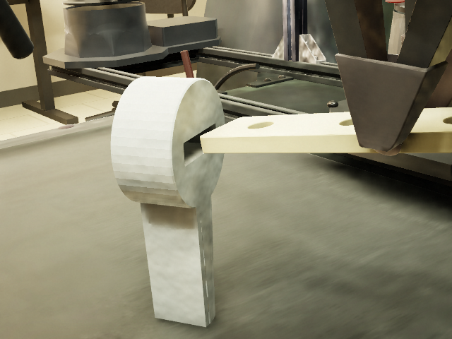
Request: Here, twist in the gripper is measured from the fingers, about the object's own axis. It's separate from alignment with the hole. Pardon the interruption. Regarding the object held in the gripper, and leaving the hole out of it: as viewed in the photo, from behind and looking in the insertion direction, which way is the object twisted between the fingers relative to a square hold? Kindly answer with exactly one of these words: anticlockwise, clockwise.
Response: anticlockwise
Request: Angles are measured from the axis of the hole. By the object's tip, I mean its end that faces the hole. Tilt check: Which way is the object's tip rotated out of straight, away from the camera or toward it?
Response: The tip is rotated 15° away from the camera.
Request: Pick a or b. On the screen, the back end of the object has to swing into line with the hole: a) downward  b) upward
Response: a
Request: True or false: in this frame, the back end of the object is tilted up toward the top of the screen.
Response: True
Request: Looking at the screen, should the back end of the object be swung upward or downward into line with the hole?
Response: downward
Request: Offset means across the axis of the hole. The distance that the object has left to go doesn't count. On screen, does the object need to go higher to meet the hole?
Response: No
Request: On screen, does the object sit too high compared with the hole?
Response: Yes
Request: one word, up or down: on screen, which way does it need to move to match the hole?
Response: down
